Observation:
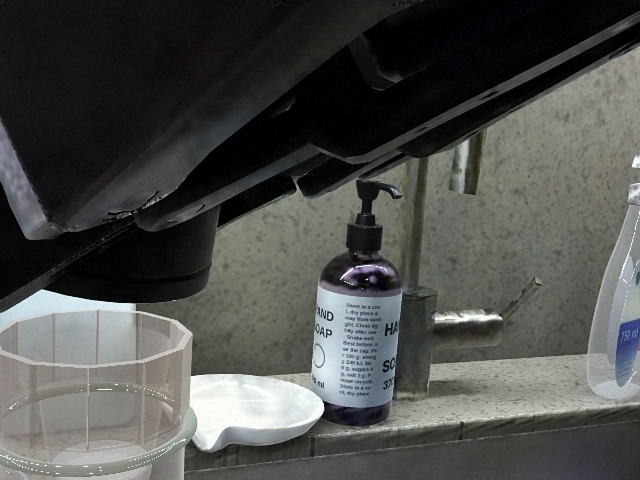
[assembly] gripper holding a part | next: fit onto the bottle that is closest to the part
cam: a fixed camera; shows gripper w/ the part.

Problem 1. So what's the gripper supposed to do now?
Tilt the part's back end 9 degrees left and 8 degrees away from the camera, pivoting on its bottom. Shift the part 0.6 mm toward the camera. Then slide it straight on.
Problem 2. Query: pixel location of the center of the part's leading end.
(96, 258)
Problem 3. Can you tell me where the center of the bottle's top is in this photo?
(94, 334)
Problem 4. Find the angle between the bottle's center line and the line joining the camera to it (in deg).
73 degrees
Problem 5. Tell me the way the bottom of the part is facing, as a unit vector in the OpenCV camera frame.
[-0.25, 0.94, 0.24]
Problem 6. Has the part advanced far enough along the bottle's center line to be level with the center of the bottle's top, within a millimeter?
No
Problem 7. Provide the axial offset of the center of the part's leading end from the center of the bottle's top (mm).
14.1 mm
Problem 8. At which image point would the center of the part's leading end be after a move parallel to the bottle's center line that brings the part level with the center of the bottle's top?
(95, 333)
